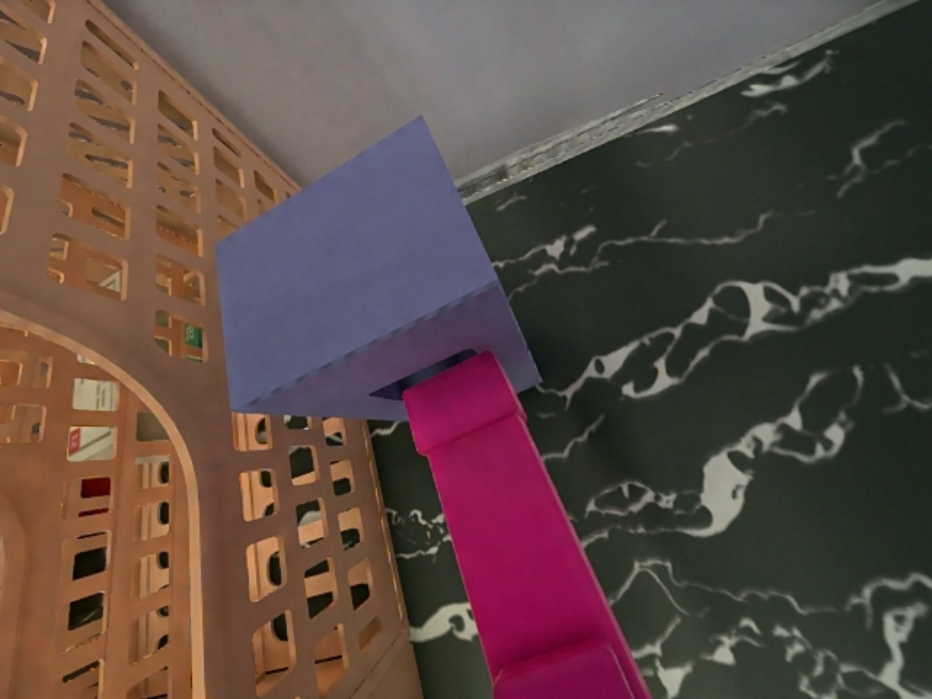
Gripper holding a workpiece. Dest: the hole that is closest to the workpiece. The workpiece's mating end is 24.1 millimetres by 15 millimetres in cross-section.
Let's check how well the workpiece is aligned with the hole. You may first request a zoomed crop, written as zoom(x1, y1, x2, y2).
zoom(230, 129, 800, 699)
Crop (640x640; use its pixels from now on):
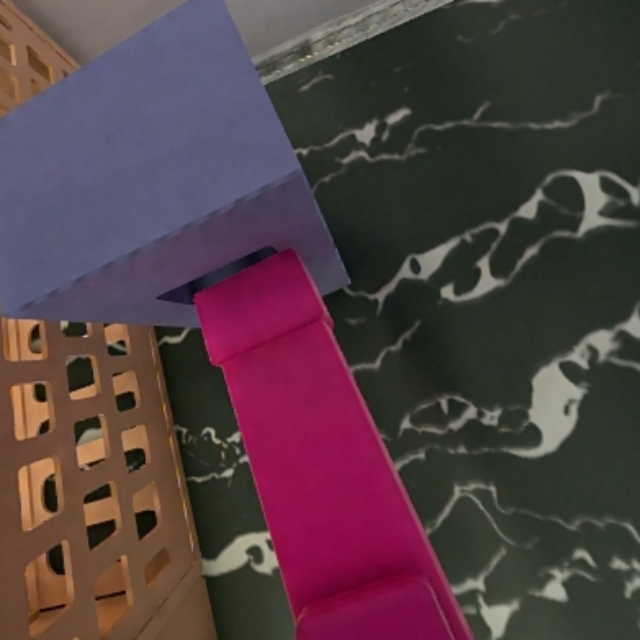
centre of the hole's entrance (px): [226, 279]
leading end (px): [252, 279]
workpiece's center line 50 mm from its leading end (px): [353, 554]
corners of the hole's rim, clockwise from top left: [152, 298], [269, 244], [290, 262], [194, 305]
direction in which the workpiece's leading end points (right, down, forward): [-0.33, -0.81, 0.48]
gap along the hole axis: 2.1 mm
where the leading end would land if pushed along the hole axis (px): [249, 271]
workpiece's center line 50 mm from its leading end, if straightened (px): [344, 536]

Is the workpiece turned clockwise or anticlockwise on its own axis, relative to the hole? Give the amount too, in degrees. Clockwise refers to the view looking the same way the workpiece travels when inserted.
clockwise, 1°

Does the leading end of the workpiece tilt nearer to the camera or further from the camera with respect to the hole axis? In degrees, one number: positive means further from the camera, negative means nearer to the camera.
9

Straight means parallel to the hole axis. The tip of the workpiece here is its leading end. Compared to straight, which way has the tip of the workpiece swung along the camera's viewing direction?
Away from the camera

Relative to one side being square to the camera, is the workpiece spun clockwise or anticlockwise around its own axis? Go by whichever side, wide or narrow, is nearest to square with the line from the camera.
anticlockwise

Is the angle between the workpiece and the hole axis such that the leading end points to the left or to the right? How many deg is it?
0°
